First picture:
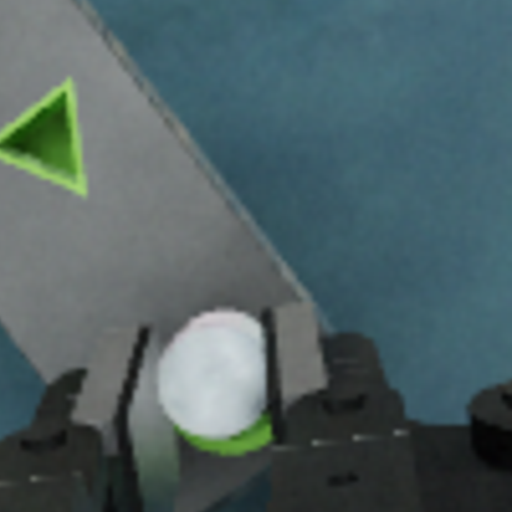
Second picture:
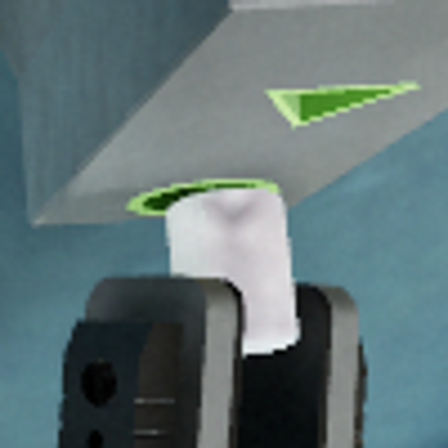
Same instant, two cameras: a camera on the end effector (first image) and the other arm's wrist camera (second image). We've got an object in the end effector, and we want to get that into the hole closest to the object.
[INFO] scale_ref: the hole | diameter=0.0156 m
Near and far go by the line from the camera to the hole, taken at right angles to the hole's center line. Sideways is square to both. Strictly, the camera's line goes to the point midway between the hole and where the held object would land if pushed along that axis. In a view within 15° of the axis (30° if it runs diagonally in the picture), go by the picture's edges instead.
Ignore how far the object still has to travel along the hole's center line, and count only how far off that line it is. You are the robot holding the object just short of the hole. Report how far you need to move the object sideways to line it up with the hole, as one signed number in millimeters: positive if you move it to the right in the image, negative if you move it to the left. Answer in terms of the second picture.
-3 mm
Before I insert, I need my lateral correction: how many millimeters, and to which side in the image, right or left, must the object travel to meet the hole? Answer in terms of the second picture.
3 mm, left
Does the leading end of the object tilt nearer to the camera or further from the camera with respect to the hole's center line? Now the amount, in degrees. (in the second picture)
Further, 1°
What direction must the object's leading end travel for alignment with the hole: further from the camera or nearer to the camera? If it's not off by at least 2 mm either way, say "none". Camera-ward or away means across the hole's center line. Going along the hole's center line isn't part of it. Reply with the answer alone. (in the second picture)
Further
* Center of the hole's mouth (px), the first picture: [228, 386]
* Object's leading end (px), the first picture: [224, 361]
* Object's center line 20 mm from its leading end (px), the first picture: [213, 381]
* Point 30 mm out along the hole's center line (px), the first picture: [216, 425]
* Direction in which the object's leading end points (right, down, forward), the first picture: [0.13, -0.03, 0.99]
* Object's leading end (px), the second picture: [223, 200]
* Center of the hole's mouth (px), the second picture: [201, 198]
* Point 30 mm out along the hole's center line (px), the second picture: [220, 406]
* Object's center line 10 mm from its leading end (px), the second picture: [230, 269]
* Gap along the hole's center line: 1 mm
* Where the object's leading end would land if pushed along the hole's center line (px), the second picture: [222, 191]
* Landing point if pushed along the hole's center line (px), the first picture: [224, 360]
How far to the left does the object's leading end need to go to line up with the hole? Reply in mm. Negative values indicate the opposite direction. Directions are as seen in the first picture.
-1
